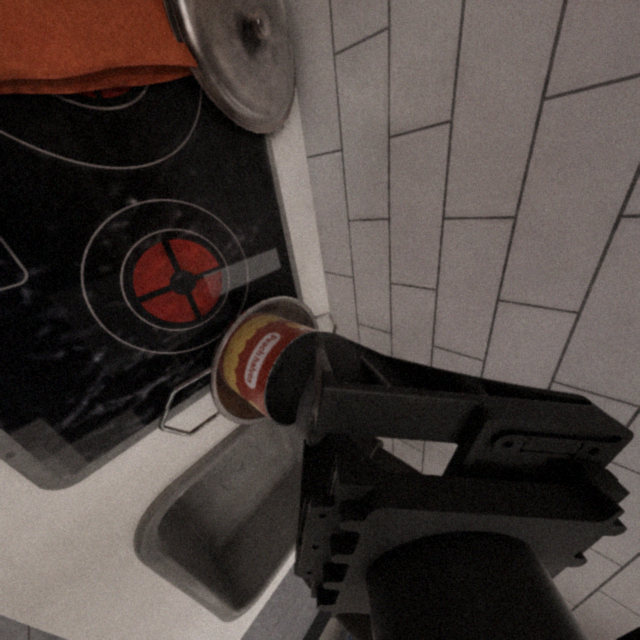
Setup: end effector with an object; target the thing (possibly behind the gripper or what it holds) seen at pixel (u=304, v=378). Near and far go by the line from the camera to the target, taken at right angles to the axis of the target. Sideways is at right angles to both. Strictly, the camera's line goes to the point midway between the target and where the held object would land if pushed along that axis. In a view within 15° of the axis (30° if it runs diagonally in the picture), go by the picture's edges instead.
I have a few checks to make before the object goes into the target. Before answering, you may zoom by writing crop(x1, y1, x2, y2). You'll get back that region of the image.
crop(220, 270, 420, 470)
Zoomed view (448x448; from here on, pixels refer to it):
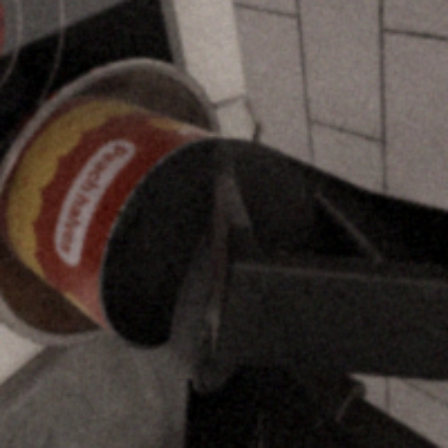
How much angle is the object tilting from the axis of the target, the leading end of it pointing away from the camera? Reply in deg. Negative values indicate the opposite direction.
-16
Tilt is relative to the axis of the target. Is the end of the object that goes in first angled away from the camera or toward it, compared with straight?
toward
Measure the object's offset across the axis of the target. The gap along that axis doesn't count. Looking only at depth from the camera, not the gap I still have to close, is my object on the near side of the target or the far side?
It's on the far side.
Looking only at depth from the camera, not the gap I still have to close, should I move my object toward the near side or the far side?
Toward the near side.
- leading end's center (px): x=225, y=265
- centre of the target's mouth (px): x=188, y=242
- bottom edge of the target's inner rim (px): x=134, y=343
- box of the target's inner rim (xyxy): [101, 139, 256, 343]
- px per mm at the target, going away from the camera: 2.1
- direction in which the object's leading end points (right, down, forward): [-0.87, -0.30, 0.38]
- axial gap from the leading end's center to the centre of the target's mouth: 11 mm
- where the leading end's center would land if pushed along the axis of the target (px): x=200, y=251
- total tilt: 17°
